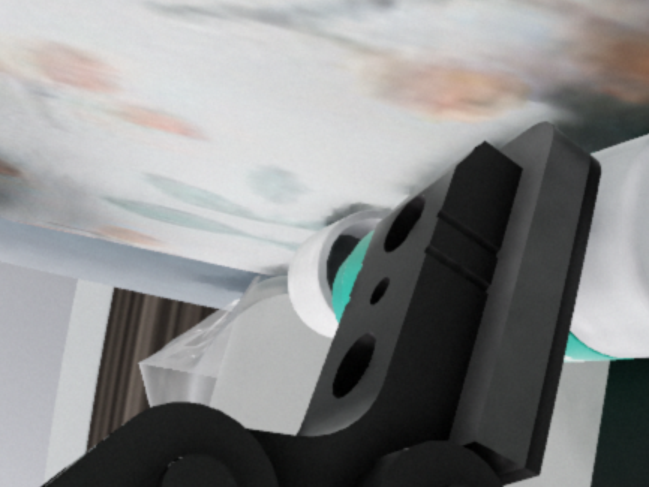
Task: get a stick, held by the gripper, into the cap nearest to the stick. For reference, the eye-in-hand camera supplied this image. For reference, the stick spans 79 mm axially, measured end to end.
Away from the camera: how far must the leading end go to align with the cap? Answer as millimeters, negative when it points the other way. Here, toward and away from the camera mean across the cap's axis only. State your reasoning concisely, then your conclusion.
Leading end at (383, 298), cap at (378, 271)
Gap along the axis ≈ 14.4 mm
Pushed straight in, it lands at (357, 304)
Its miss has a component of 28.2 px towards the camera
Scale that way ≈ 4.96 px/mm
Offset = 28.2 / 4.96 = 5.7 mm
=> 5.7
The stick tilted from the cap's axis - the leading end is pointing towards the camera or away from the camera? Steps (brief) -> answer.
Leading end at (383, 298)
50 mm back along its center line: (549, 268)
If it were straight, that would be at (519, 269)
The difference has a component of 30.7 px away from the camera
At about 6.94 px/mm, that's 30.7 / 6.94 = 4.4 mm
Its tail end leans asin(4.4 / 50) = 5° that way, so its leading end points towards the camera
=> Towards
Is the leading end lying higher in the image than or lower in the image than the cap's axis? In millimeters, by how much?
5.0 mm lower
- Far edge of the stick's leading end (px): (430, 286)
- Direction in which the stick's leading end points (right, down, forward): [-0.57, 0.16, 0.81]
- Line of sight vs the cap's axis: 20°
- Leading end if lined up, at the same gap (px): (405, 263)
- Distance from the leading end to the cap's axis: 7.6 mm
